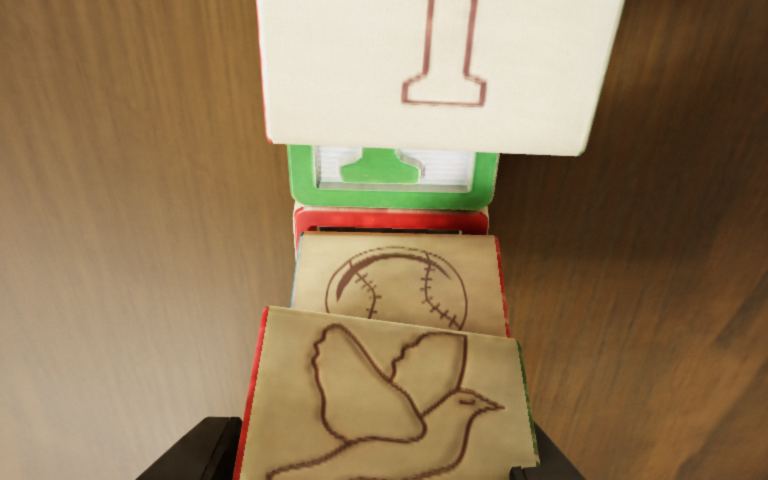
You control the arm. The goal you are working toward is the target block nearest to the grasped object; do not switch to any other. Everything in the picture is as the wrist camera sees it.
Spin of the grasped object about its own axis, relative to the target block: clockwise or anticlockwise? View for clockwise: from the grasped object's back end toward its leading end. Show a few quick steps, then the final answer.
Across its leading end, its midline runs from [254, 381] to [487, 410]
Matched to the target block, that would run from [254, 393] to [491, 398]
So it's rolled about 9° clockwise
=> clockwise
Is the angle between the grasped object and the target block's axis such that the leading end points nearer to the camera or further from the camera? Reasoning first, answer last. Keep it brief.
If it were straight, the grasped object would be seen about 55° from end-on
It's seen about 50° from end-on
Its back end leans 55 - 50 = 5° nearer to the camera, so its leading end points further from the camera
=> further
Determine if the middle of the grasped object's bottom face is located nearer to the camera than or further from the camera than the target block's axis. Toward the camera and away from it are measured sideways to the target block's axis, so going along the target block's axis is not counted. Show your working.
Leading end at [373, 396], target block at [394, 128]
Gap along the axis ≈ 30.5 mm
Pushed straight on, it lands at [377, 231]
Its miss has a component of 102.9 px further from the camera
Scale that way ≈ 5.25 px/mm
Offset = 102.9 / 5.25 = 19.6 mm
=> further
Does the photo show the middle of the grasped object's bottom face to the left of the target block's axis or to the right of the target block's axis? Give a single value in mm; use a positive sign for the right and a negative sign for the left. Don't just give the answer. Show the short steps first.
Leading end at [373, 396], target block at [394, 128]
Gap along the axis ≈ 30.5 mm
Pushed straight on, it lands at [377, 231]
Its miss has a component of 14.9 px to the left
Scale that way ≈ 6.86 px/mm
Offset = 14.9 / 6.86 = 2.2 mm
=> -2.2
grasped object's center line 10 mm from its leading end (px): [371, 462]
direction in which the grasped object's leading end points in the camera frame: [0.01, -0.63, 0.77]
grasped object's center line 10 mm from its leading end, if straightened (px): [371, 466]
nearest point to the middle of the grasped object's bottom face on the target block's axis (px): [393, 293]
